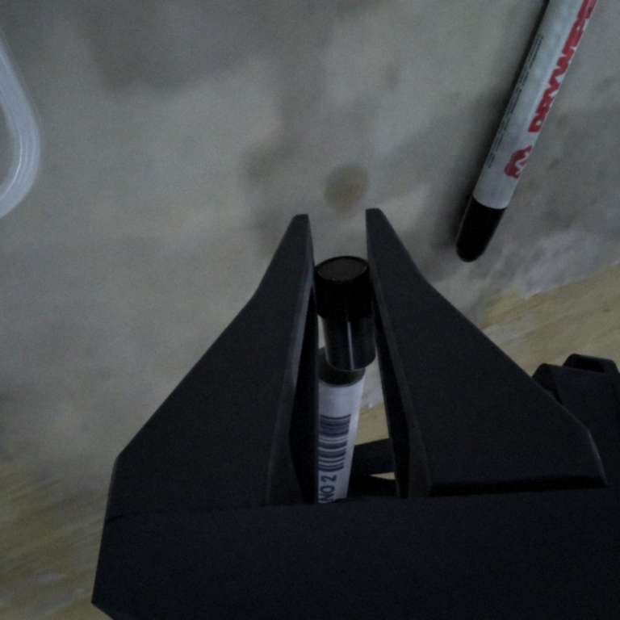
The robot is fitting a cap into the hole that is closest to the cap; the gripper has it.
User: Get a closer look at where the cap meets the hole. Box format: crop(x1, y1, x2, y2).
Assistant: crop(240, 230, 470, 460)
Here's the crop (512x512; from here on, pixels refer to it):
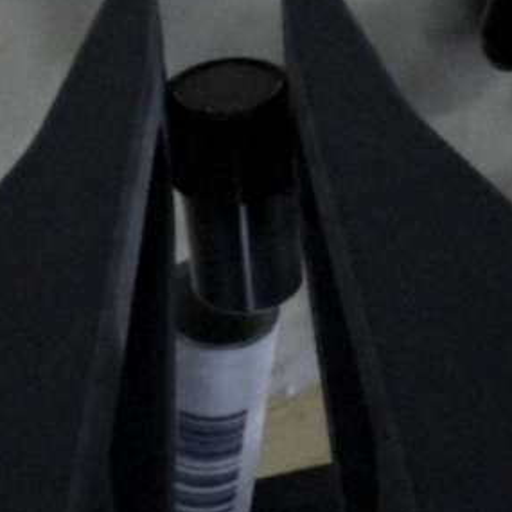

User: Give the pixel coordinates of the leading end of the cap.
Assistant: (248, 282)

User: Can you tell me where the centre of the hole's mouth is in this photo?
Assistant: (215, 301)

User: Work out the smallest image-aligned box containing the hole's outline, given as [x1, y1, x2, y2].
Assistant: [160, 261, 271, 343]

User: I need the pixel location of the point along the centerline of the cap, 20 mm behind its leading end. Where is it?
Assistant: (231, 118)

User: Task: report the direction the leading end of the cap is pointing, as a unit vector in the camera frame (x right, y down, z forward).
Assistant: [0.12, 0.85, 0.52]

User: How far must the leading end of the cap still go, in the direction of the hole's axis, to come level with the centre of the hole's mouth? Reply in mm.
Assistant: 5.0 mm

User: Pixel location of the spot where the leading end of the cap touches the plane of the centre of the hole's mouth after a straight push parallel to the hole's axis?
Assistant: (244, 314)

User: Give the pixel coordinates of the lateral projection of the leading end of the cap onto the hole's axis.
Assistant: (219, 269)

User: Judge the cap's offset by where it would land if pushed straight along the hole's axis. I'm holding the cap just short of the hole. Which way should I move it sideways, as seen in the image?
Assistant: Left.

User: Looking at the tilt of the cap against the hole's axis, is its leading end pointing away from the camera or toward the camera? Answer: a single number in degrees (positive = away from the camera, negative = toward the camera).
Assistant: -11

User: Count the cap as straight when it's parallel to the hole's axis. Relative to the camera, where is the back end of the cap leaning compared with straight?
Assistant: Away from the camera

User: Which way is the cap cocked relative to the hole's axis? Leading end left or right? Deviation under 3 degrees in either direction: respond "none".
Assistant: Right

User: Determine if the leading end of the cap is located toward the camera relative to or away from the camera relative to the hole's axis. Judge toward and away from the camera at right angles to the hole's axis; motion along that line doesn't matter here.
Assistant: Toward

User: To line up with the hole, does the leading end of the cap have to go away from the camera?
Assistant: Yes

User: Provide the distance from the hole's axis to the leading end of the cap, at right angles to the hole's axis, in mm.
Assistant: 3.5 mm
